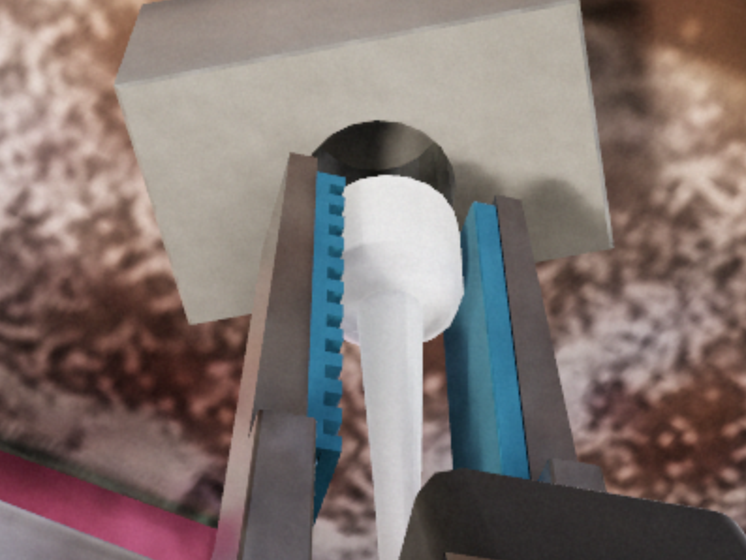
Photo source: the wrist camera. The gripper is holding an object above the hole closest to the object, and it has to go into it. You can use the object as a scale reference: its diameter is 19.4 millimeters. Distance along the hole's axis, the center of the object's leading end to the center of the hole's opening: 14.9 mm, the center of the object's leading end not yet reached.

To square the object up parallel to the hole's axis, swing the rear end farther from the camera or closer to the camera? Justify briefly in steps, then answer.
Leading end at (386, 230)
30 mm back along its center line: (393, 396)
If it were straight, that would be at (392, 362)
The difference has a component of 36.9 px farther from the camera
At about 6.95 px/mm, that's 36.9 / 6.95 = 5.3 mm
Its rear end leans asin(5.3 / 30) = 10° that way, so its leading end points closer to the camera
So: closer
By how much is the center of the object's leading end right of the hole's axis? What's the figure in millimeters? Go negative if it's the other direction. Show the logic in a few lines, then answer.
Leading end at (386, 230), hole at (378, 189)
Gap along the axis ≈ 14.9 mm
Pushed straight in, it lands at (384, 177)
Its miss has a component of 5.7 px right
Scale that way ≈ 6.93 px/mm
Offset = 5.7 / 6.93 = 0.8 mm
So: +0.8
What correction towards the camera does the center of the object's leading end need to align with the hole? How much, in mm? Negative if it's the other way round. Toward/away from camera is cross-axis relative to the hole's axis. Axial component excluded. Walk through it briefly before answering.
Leading end at (386, 230), hole at (378, 189)
Gap along the axis ≈ 14.9 mm
Pushed straight in, it lands at (384, 177)
Its miss has a component of 12.0 px closer to the camera
Scale that way ≈ 6.07 px/mm
Offset = 12.0 / 6.07 = 2.0 mm
So: -2.0
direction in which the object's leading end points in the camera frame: [-0.05, -0.61, 0.79]
